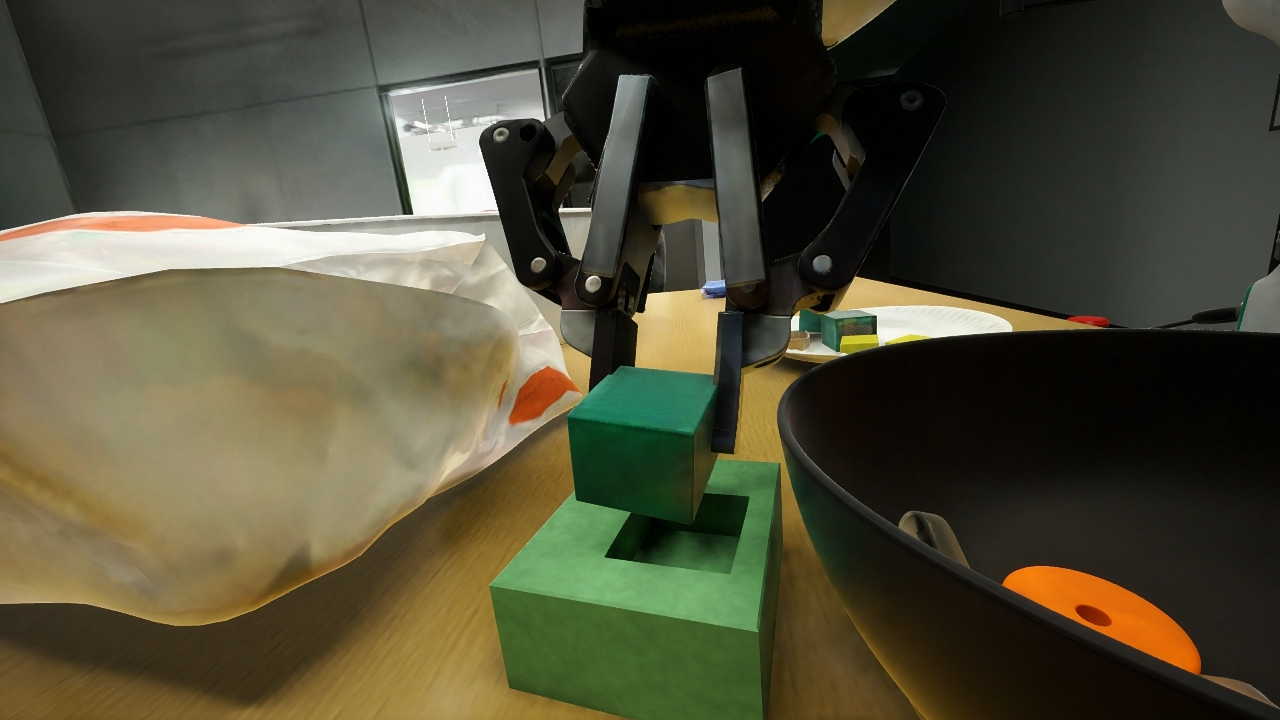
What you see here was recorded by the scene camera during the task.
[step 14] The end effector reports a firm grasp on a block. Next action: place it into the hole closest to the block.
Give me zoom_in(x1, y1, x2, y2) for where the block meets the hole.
zoom_in(440, 290, 800, 650)
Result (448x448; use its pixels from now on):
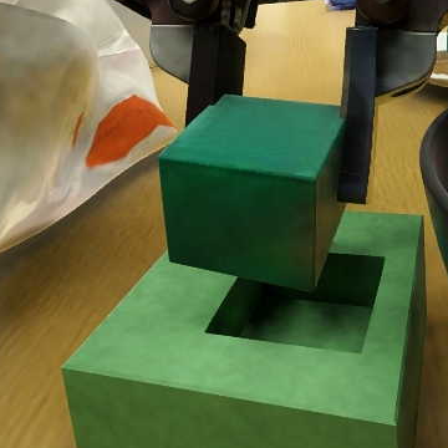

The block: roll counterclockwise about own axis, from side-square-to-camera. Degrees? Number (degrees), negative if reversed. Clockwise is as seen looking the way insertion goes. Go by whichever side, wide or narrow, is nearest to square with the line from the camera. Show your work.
Across its bottom, its midline runs from (200, 218) to (334, 241)
Square to the camera, that would run from (194, 230) to (335, 229)
So it's rolled about 18° clockwise
Answer: -18

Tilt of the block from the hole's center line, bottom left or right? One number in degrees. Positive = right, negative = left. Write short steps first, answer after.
Bottom at (264, 229)
20 mm back along its center line: (263, 147)
If it were straight, that would be at (256, 143)
The difference has a component of 7.4 px right
At about 4.77 px/mm, that's 7.4 / 4.77 = 1.6 mm
Its top leans asin(1.6 / 20) = 5° that way, so its bottom points left
Answer: -5

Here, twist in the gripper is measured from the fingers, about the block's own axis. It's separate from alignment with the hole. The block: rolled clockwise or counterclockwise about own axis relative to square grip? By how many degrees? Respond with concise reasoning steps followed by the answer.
Across its bottom, its midline runs from (200, 218) to (334, 241)
Square in the fingers, that would run from (198, 219) to (334, 239)
So it's rolled about 3° clockwise
Answer: 3° clockwise

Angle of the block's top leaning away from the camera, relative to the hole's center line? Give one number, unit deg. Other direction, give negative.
-7

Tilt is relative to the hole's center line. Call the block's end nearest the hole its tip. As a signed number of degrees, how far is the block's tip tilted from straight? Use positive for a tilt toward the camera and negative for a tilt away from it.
-7°

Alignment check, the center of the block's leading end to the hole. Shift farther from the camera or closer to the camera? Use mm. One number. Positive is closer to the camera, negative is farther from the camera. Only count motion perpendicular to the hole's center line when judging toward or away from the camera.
-1.6

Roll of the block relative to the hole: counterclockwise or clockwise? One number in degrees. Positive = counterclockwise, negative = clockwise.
0
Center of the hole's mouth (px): (301, 291)
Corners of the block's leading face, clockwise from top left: (227, 182), (348, 200), (315, 294), (166, 263)
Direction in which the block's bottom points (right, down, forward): [0.02, 0.94, 0.35]
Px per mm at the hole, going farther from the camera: 2.5
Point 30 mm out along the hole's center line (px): (290, 168)
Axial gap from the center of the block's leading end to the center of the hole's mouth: 17.0 mm
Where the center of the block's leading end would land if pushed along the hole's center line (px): (271, 298)
